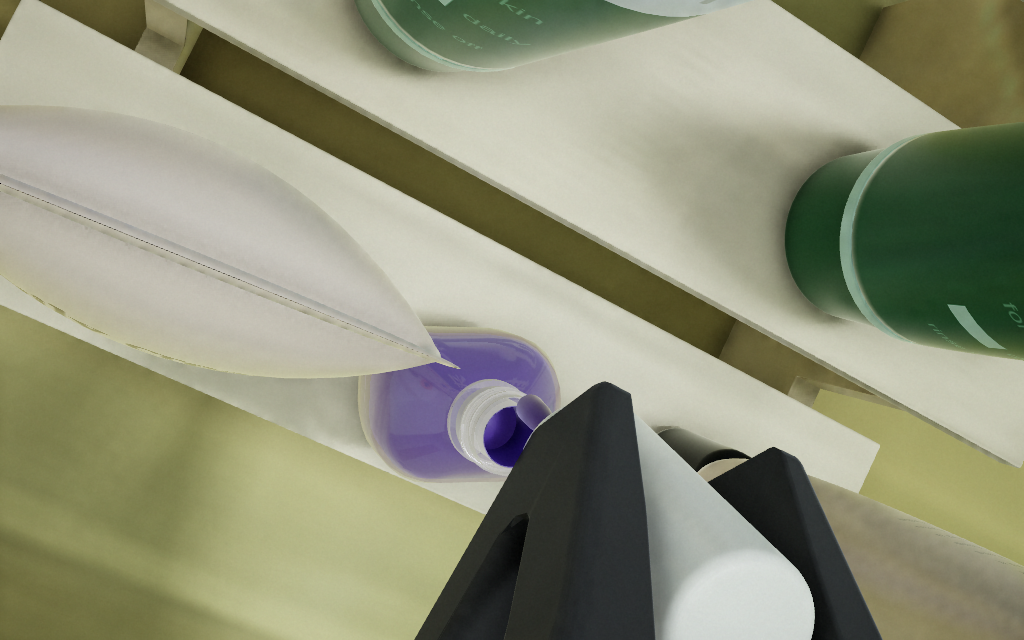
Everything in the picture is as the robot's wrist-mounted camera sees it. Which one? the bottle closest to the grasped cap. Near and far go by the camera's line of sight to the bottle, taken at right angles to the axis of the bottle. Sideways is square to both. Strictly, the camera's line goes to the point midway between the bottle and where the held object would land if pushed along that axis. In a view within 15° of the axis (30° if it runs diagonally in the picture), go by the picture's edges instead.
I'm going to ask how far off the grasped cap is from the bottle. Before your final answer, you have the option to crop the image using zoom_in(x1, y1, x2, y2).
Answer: zoom_in(400, 320, 620, 540)
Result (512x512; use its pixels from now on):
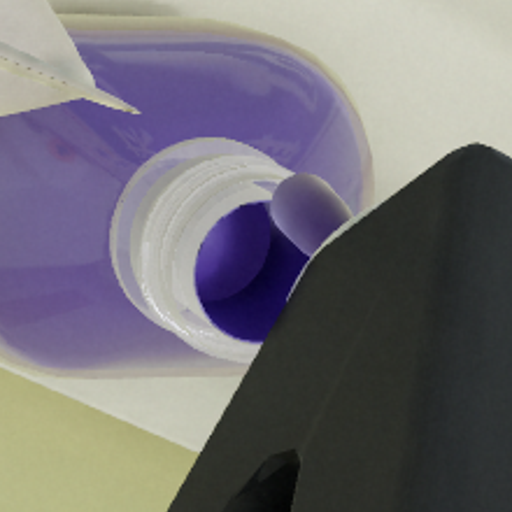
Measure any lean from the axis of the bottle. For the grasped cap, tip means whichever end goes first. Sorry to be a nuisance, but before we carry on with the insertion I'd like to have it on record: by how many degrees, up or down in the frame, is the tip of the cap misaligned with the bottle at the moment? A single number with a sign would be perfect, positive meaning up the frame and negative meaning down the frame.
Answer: +7.1°
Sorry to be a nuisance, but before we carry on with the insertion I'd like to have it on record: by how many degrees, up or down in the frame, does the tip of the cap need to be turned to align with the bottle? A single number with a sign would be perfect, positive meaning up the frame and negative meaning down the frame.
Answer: -7.1°
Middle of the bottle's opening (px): (264, 272)
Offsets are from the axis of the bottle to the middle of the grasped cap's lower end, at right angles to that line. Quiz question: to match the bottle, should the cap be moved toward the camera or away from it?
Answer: Away from it
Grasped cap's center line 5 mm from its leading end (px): (317, 221)
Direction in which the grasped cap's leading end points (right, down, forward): [-0.25, -0.20, 0.95]
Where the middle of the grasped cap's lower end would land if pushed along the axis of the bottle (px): (265, 182)
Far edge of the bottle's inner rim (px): (321, 305)
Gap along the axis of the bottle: 6 mm
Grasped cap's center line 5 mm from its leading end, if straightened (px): (322, 211)
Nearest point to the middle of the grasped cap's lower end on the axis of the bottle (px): (294, 291)
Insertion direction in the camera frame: [-0.31, -0.09, 0.95]
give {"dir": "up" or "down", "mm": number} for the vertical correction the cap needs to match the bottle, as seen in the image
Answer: {"dir": "down", "mm": 5}
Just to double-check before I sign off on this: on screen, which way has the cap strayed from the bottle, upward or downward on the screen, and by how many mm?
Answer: Upward, 5 mm
